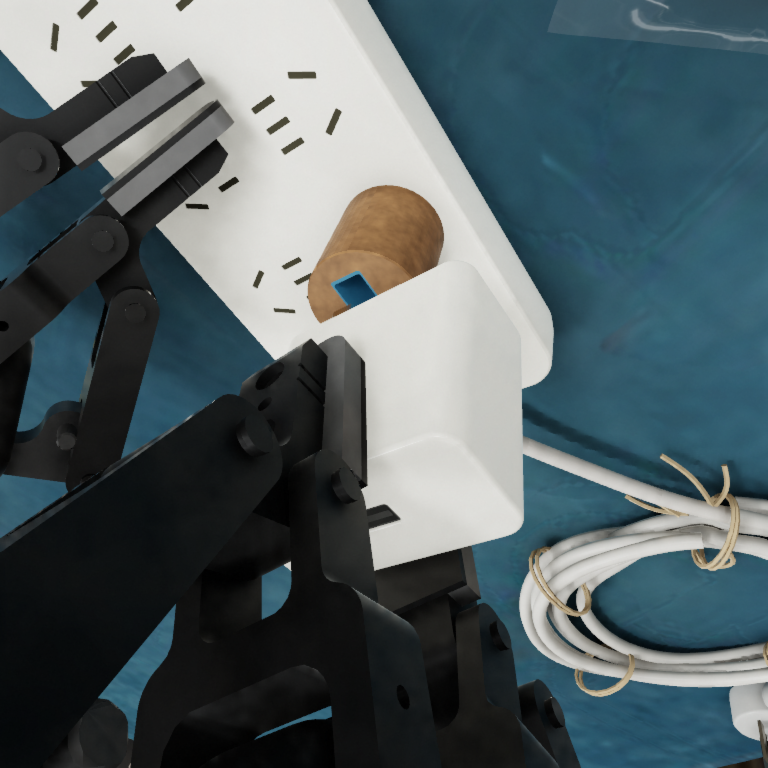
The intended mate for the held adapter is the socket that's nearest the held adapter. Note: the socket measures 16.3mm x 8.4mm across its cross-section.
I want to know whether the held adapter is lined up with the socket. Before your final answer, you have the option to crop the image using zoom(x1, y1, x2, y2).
zoom(300, 240, 460, 400)
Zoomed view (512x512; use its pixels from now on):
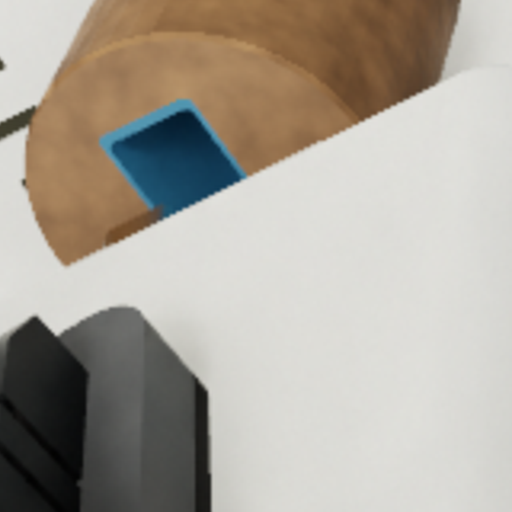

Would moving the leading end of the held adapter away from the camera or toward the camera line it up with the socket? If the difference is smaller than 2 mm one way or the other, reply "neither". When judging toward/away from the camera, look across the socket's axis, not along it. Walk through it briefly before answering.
Leading end at [187, 276], socket at [205, 202]
Gap along the axis ≈ 4.6 mm
Pushed straight in, it lands at [201, 243]
Its miss has a component of 38.8 px away from the camera
Scale that way ≈ 9.57 px/mm
Offset = 38.8 / 9.57 = 4.1 mm
Final answer: Toward

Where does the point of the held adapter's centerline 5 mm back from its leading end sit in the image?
[177, 315]

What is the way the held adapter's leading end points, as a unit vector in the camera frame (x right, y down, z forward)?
[0.14, -0.68, 0.72]

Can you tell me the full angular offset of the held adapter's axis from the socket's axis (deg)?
5 deg
